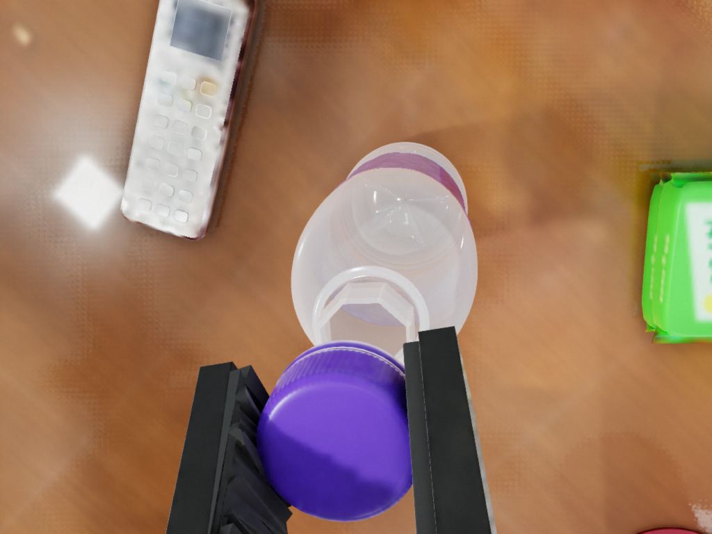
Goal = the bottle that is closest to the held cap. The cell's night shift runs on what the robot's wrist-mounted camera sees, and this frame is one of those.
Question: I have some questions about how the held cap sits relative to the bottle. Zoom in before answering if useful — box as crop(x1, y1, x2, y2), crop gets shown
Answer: crop(130, 220, 440, 530)
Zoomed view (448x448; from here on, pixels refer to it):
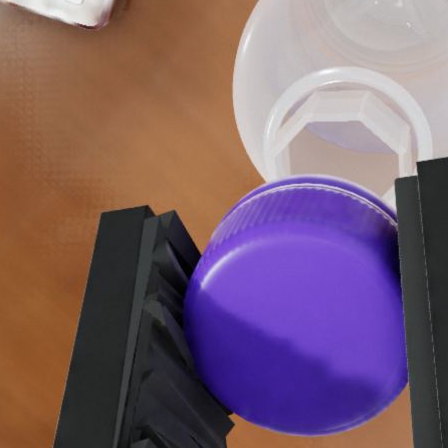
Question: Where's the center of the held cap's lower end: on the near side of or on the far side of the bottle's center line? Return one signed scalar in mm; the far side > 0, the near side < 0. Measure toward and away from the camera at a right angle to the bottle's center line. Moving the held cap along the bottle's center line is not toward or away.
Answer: +2.8
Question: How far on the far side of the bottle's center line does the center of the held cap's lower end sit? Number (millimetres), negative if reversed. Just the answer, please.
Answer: +2.8
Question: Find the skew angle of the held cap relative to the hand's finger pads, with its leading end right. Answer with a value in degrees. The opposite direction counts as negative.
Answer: 0
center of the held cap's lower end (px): x=315, y=273
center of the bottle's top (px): x=337, y=180
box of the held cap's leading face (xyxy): [209, 173, 423, 368]
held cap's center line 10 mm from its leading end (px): x=305, y=310
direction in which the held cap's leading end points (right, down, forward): [0.12, -0.27, 0.96]
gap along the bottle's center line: 27.6 mm
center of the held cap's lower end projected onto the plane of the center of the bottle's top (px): x=336, y=197
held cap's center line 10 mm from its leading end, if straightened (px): x=305, y=309
